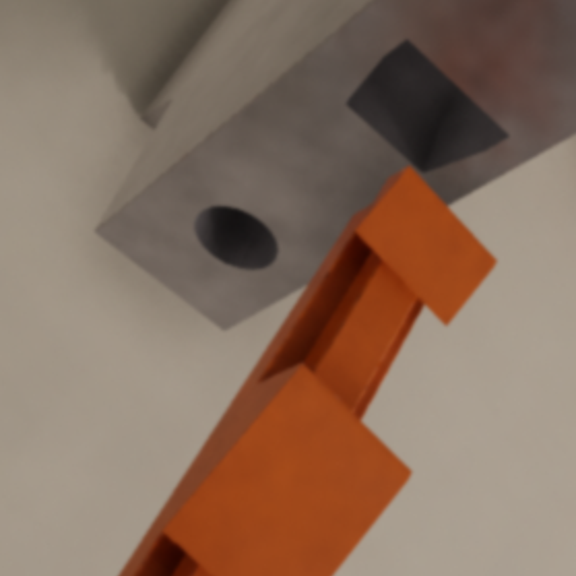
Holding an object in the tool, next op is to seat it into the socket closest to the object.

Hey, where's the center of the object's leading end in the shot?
(419, 232)

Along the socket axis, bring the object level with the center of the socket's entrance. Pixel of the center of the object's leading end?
(440, 176)

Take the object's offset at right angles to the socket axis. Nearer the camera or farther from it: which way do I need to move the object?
Nearer the camera.

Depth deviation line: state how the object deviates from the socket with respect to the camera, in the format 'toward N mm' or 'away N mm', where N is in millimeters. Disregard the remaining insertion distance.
away 11 mm

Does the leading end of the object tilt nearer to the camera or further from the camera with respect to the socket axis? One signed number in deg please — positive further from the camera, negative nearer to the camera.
+4

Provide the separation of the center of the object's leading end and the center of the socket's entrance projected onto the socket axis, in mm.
13

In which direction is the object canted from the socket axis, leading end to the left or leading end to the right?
right

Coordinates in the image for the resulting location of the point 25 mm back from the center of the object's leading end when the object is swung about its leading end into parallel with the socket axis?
(371, 358)

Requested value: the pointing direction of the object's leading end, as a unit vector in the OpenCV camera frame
[0.45, -0.68, 0.58]

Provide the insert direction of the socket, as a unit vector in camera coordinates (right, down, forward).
[0.35, -0.77, 0.53]

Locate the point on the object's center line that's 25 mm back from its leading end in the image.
(354, 343)

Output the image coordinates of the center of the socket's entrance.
(420, 114)
